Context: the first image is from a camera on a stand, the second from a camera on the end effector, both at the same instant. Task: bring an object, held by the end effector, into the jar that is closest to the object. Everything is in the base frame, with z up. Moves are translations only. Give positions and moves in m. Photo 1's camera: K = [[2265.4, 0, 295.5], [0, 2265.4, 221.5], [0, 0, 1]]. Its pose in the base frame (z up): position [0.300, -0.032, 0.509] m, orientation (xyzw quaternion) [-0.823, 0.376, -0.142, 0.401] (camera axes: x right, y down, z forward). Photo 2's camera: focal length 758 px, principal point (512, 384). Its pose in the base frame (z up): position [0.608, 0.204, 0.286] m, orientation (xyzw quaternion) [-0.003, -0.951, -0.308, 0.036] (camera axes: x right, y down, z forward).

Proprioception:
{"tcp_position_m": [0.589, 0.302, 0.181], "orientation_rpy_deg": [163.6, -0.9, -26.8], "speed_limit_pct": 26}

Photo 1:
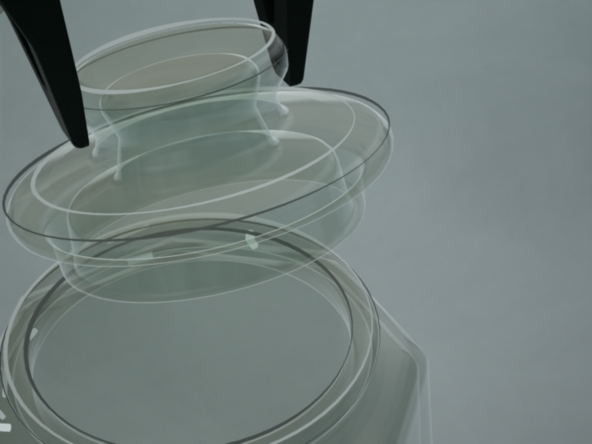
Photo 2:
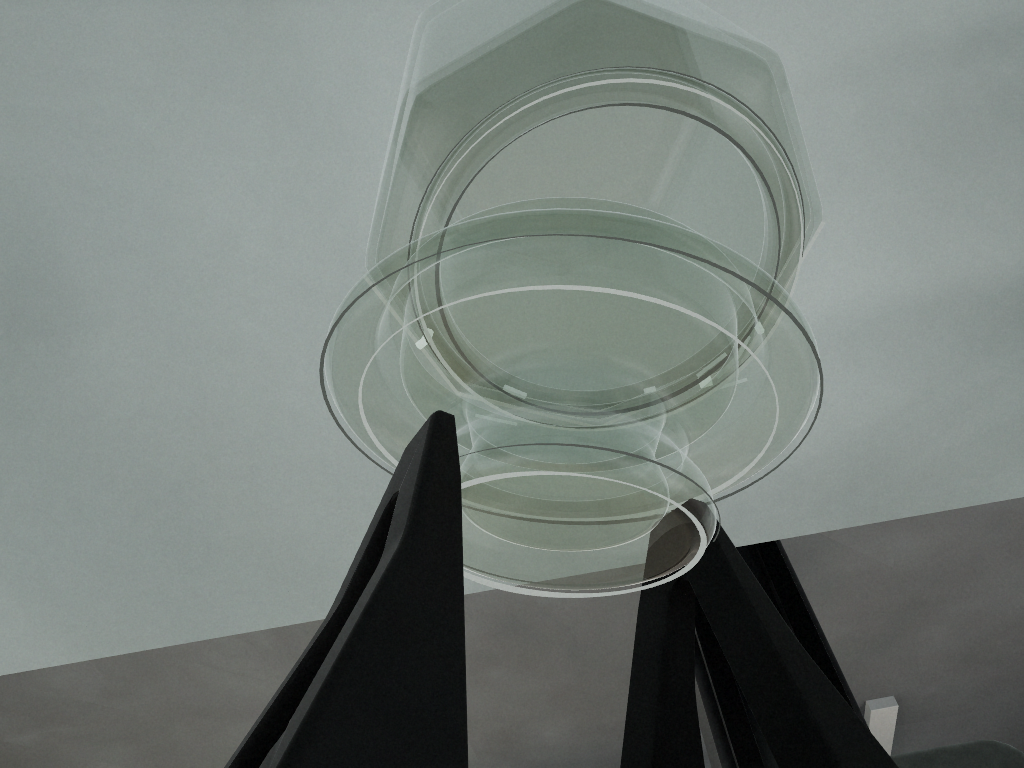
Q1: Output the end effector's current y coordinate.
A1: 0.302 m
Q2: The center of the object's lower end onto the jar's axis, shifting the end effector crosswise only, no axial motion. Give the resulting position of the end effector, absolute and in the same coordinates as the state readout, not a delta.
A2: [0.576, 0.301, 0.181]
